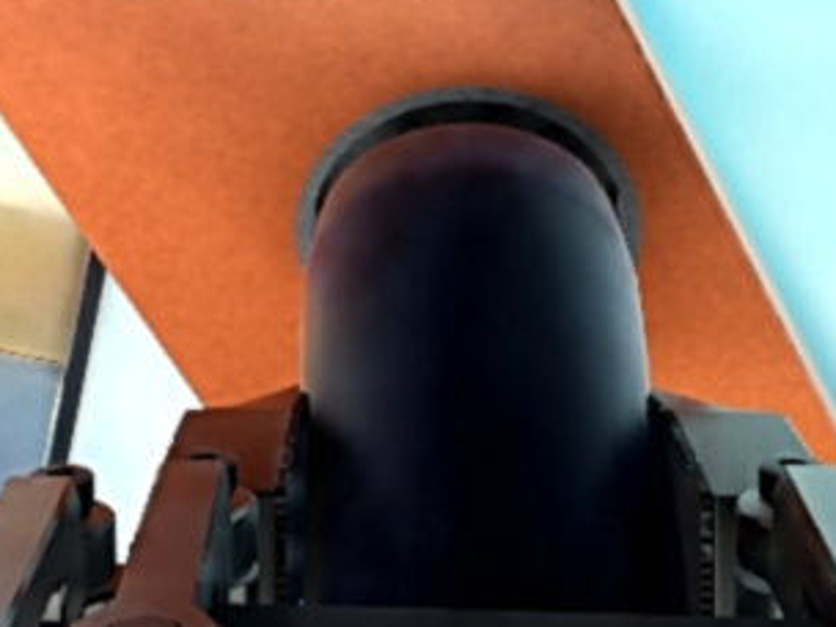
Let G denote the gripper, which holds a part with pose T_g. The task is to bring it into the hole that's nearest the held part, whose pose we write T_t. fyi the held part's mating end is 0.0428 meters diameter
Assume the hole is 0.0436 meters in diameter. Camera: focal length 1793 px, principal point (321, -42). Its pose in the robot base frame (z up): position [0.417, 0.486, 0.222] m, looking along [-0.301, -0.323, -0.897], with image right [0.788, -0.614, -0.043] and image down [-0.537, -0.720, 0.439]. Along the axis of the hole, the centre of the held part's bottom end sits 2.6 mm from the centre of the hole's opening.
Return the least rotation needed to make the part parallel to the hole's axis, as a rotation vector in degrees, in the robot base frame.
[-7, 5, 0]
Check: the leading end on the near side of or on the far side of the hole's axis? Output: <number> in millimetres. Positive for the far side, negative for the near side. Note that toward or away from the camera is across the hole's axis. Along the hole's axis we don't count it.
-2.9
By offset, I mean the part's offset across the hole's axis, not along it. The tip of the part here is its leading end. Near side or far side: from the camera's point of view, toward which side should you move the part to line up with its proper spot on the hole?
Far side
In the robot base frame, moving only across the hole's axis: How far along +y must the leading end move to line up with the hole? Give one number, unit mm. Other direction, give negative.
-2.5
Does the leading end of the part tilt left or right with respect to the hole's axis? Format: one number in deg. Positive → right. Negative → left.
0
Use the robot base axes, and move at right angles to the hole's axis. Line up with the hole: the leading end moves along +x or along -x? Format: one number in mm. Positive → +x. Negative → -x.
-1.4
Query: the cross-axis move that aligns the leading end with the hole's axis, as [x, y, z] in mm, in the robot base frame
[-1.4, -2.5, 0.0]
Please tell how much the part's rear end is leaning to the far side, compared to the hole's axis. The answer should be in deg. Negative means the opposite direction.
9
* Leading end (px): (465, 229)
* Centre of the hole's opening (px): (467, 235)
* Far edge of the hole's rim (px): (473, 361)
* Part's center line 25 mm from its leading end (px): (472, 367)
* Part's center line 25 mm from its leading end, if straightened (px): (471, 344)
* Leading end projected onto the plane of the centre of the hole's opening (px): (464, 218)
